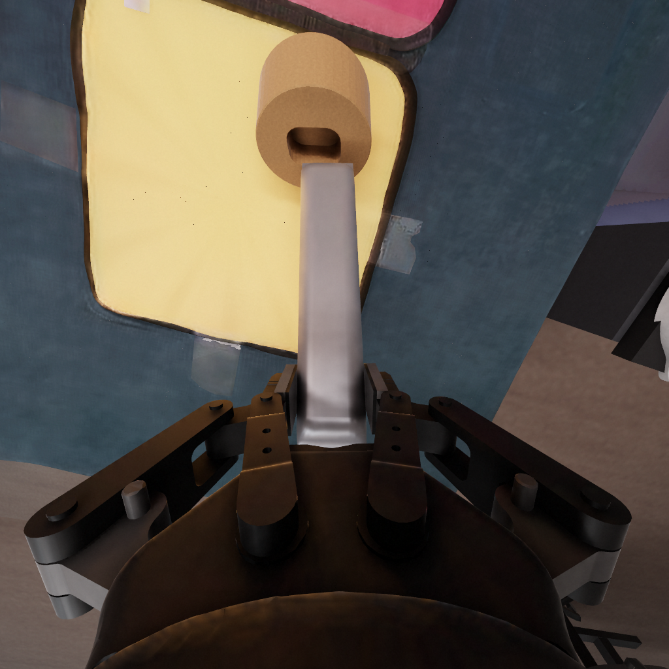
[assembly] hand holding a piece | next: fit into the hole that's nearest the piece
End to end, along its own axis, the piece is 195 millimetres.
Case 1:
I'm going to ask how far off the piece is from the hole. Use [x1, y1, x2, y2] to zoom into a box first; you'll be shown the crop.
[200, 70, 490, 360]
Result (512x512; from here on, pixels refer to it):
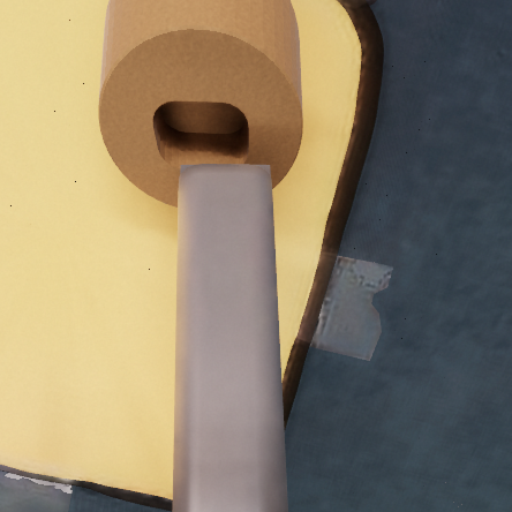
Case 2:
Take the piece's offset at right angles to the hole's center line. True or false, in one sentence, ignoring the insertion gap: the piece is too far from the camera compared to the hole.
True, it is too far from the camera.
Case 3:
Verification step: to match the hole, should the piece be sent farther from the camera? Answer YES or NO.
NO
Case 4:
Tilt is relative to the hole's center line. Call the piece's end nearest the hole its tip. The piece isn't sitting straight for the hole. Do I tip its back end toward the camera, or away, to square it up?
Away
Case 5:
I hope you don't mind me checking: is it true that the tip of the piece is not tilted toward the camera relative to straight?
Yes
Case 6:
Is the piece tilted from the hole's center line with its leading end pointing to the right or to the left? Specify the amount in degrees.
1 deg left
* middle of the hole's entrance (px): (202,138)
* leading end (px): (225,164)
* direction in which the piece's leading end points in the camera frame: [-0.02, -0.96, 0.26]
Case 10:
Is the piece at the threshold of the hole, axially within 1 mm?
no
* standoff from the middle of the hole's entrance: 11.1 mm
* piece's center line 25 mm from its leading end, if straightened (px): (225,217)
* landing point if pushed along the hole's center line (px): (225,141)
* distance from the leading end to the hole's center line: 9.6 mm
